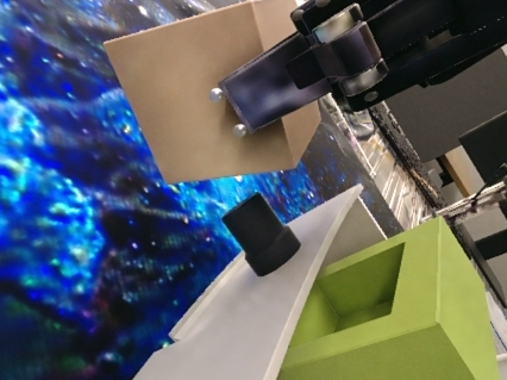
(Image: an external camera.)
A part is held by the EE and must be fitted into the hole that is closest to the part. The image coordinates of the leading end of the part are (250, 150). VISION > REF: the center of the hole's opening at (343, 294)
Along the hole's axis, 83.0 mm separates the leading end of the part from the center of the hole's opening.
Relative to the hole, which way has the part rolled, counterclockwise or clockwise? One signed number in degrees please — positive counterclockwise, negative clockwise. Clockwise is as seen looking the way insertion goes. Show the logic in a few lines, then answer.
Across its leading end, its midline runs from (196, 158) to (310, 141)
Matched to the hole, that would run from (197, 156) to (309, 142)
So it's rolled about 3° counterclockwise
Final answer: 3
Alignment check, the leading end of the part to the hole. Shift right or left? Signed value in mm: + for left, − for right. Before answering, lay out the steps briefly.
Leading end at (250, 150), hole at (343, 294)
Gap along the axis ≈ 83.0 mm
Pushed straight in, it lands at (345, 290)
Its miss has a component of 3.6 px right
Scale that way ≈ 2.03 px/mm
Offset = 3.6 / 2.03 = 1.8 mm
Final answer: 1.8
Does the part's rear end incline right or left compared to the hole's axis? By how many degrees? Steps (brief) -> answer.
Leading end at (250, 150)
50 mm back along its center line: (215, 38)
If it were straight, that would be at (188, 58)
The difference has a component of 31.2 px right
At about 2.3 px/mm, that's 31.2 / 2.3 = 13.6 mm
Its rear end leans asin(13.6 / 50) = 16° that way, so its leading end points left
Final answer: right, 16°
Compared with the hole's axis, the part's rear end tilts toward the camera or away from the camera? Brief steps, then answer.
If it were straight, the part would be seen about 94° from end-on
It's seen about 72° from end-on
Its rear end leans 94 - 72 = 22° toward the camera, so its leading end points away from the camera
Final answer: toward
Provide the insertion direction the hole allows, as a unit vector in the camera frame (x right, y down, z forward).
[0.55, 0.83, 0.11]
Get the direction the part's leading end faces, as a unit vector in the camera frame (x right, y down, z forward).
[0.23, 0.86, 0.45]
